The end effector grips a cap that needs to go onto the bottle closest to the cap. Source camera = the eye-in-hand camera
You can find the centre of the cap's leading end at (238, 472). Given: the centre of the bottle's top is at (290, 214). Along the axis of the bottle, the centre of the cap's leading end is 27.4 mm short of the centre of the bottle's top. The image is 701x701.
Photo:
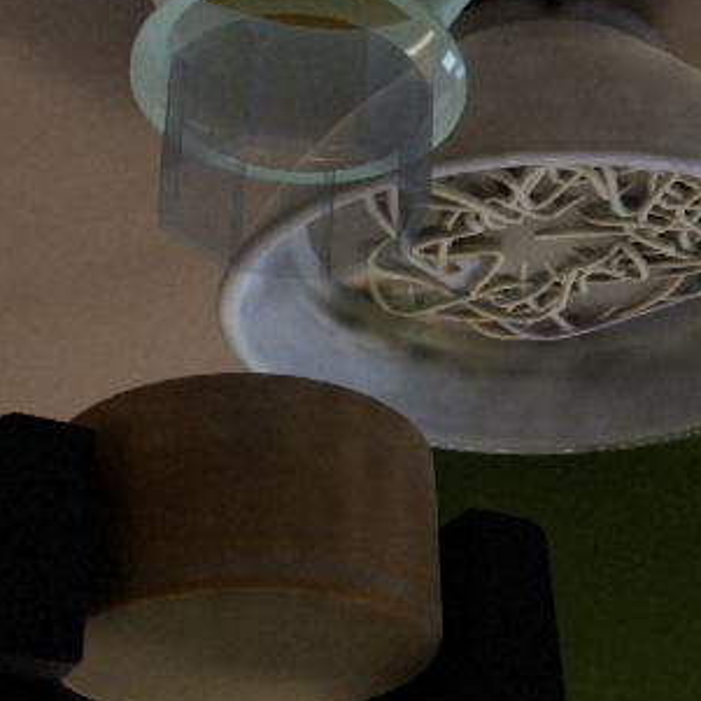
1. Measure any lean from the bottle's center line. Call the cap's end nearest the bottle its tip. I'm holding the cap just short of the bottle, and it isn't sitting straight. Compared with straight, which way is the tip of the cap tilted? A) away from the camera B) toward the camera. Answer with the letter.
A
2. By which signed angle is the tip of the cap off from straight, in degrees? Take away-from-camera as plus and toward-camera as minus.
+8°
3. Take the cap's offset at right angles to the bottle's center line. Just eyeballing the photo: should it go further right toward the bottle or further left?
It should go further right.
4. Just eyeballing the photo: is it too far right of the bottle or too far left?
It's too far left.
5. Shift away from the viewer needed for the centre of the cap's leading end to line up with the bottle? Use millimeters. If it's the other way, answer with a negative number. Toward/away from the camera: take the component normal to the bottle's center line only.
5.1
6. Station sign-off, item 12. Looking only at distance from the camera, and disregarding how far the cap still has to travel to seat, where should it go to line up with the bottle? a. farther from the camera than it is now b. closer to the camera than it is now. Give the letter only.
a
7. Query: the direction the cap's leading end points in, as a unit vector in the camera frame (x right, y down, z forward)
[-0.05, -0.88, 0.48]
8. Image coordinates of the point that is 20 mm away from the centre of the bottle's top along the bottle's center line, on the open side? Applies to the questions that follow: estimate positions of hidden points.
(277, 415)
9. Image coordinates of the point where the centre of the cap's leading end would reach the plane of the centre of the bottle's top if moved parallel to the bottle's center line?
(260, 182)
